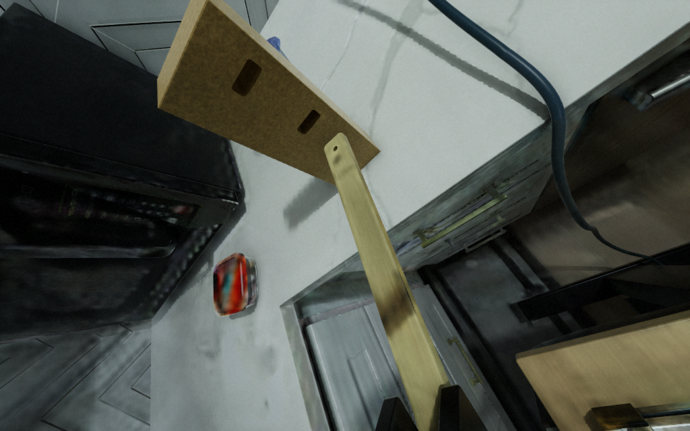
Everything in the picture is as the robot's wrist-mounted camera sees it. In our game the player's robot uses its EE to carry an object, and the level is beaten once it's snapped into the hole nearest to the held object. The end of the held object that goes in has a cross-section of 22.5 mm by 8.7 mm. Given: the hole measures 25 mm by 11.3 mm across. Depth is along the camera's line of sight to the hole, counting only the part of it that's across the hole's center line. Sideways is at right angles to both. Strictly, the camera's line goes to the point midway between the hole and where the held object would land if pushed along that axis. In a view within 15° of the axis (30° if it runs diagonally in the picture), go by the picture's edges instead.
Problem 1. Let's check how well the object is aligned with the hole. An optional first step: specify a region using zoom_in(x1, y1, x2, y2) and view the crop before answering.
zoom_in(250, 90, 390, 230)
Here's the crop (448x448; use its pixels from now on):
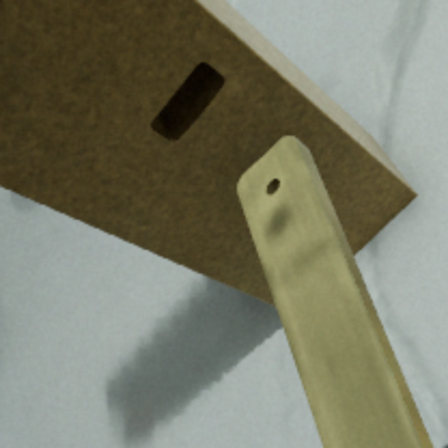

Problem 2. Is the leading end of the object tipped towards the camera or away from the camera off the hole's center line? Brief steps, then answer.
If it were straight, the object would be seen about 44° from end-on
It's seen about 39° from end-on
Its back end leans 44 - 39 = 5° towards the camera, so its leading end points away from the camera
So: Away

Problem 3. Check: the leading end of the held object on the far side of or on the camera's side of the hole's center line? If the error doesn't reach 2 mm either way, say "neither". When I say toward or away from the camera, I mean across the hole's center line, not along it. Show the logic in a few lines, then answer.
Leading end at (270, 162), hole at (188, 103)
Gap along the axis ≈ 29.8 mm
Pushed straight in, it lands at (231, 101)
Its miss has a component of 22.1 px away from the camera
Scale that way ≈ 2.87 px/mm
Offset = 22.1 / 2.87 = 7.7 mm
So: Far side

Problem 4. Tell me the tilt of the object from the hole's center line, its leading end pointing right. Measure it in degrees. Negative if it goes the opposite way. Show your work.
Leading end at (270, 162)
50 mm back along its center line: (319, 290)
If it were straight, that would be at (350, 287)
The difference has a component of 28.3 px left
At about 4.11 px/mm, that's 28.3 / 4.11 = 6.9 mm
Its back end leans asin(6.9 / 50) = 8° that way, so its leading end points right
So: +8
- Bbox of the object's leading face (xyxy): [239, 132, 300, 189]
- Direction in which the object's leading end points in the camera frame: [-0.26, -0.81, 0.53]
